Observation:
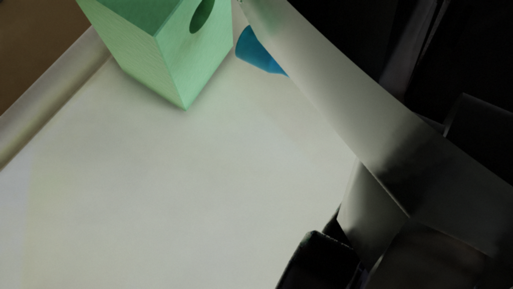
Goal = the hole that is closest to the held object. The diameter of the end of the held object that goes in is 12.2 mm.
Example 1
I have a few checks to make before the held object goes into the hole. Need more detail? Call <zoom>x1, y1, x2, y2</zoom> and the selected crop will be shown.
<zoom>180, 0, 300, 120</zoom>
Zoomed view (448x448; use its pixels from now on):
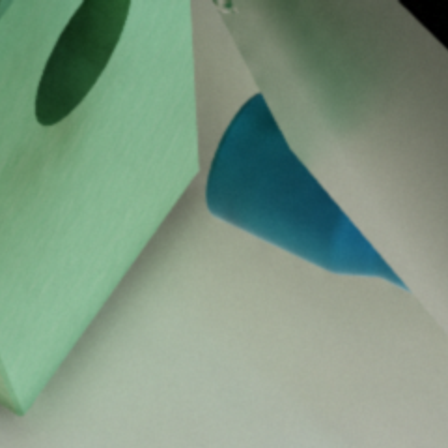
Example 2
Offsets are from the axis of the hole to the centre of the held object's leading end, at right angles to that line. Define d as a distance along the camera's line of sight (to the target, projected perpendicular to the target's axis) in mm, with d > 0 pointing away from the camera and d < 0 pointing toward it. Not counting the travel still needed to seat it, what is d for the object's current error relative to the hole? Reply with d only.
1.6
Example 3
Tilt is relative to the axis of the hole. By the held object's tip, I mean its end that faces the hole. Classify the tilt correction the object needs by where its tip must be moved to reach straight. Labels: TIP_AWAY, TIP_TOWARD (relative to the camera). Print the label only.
TIP_TOWARD
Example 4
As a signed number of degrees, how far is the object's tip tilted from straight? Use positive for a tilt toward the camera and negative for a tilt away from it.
-6°
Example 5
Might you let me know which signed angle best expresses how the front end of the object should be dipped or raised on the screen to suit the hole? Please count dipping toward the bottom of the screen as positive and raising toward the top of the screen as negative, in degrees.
-6°
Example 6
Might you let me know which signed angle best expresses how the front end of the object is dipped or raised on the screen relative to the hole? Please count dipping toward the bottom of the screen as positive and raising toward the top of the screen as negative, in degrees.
+6°
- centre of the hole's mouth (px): [83, 51]
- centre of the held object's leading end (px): [237, 152]
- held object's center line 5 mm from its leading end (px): [285, 175]
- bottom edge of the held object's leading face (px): [208, 214]
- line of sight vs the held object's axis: 71°
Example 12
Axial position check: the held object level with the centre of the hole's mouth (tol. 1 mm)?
no
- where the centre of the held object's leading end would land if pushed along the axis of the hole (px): [87, 57]
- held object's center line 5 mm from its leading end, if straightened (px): [284, 181]
